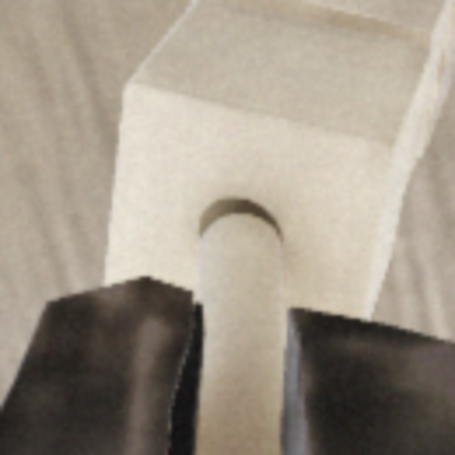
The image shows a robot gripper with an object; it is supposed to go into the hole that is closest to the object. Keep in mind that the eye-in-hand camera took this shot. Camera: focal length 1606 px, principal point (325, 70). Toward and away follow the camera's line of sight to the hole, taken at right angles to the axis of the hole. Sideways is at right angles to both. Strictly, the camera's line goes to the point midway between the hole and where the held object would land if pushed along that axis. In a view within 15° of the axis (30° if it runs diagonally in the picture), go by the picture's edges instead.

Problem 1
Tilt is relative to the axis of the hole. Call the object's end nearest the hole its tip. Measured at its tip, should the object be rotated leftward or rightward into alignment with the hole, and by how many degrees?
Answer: Rightward, 13°
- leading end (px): (240, 248)
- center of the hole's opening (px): (240, 237)
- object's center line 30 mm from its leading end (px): (237, 418)
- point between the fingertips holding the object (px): (239, 416)
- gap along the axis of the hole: 2.6 mm
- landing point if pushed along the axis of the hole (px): (246, 236)
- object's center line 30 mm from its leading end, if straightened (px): (152, 412)
